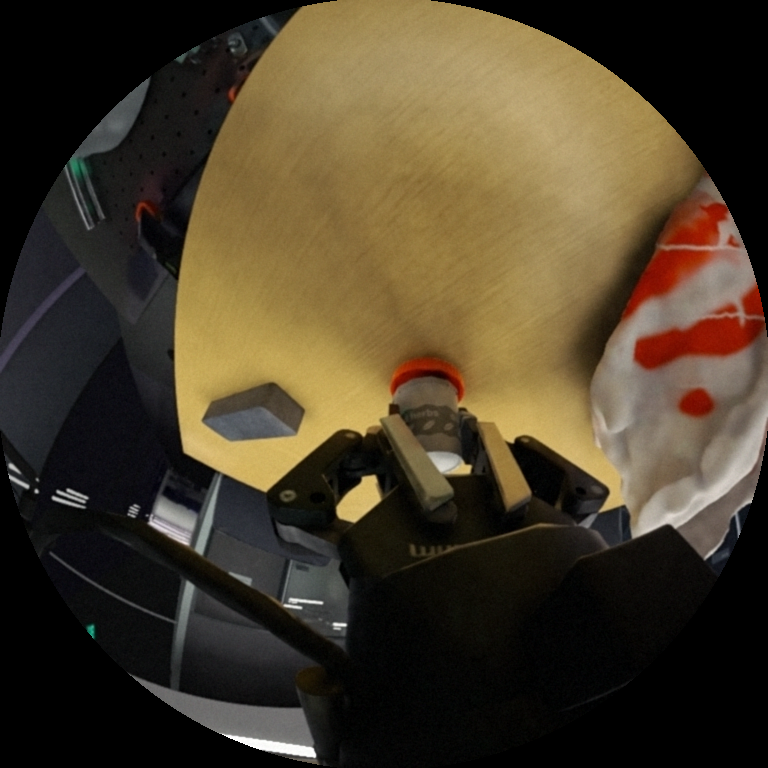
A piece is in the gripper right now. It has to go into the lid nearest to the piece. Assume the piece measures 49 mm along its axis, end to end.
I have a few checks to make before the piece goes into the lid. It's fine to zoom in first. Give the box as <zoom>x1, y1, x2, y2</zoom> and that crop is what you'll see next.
<zoom>350, 340, 510, 500</zoom>
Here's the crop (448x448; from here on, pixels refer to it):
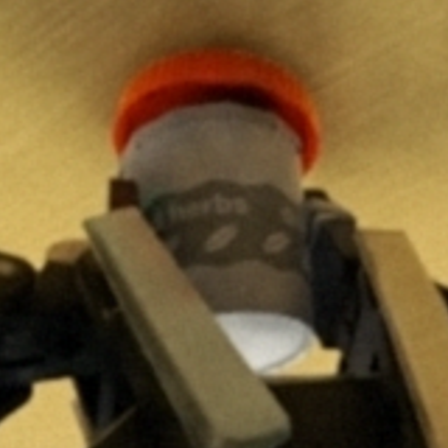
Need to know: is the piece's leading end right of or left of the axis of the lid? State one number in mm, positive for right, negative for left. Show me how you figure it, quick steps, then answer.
Leading end at (211, 165), lid at (215, 148)
Gap along the axis ≈ 4.7 mm
Pushed straight in, it lands at (212, 149)
Its miss has a component of 3.6 px left
Scale that way ≈ 4.01 px/mm
Offset = 3.6 / 4.01 = 0.9 mm
Answer: -0.9
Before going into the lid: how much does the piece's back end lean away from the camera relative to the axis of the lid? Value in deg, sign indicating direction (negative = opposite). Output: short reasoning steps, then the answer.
If it were straight, the piece would be seen about 53° from end-on
It's seen about 52° from end-on
Its back end leans 53 - 52 = 1° toward the camera, so its leading end points away from the camera
Answer: -1
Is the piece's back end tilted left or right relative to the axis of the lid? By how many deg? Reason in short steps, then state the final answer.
Leading end at (211, 165)
30 mm back along its center line: (221, 271)
If it were straight, that would be at (203, 273)
The difference has a component of 17.9 px right
At about 4.49 px/mm, that's 17.9 / 4.49 = 4.0 mm
Its back end leans asin(4.0 / 30) = 8° that way, so its leading end points left
Answer: Right, 8°
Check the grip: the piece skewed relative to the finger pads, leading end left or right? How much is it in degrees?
Left, 1°
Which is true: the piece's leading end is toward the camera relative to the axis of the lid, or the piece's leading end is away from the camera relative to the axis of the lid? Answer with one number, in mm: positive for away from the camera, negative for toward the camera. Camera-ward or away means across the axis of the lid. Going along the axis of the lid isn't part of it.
0.6
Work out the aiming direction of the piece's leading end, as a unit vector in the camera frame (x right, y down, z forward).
[0.01, -0.75, 0.66]
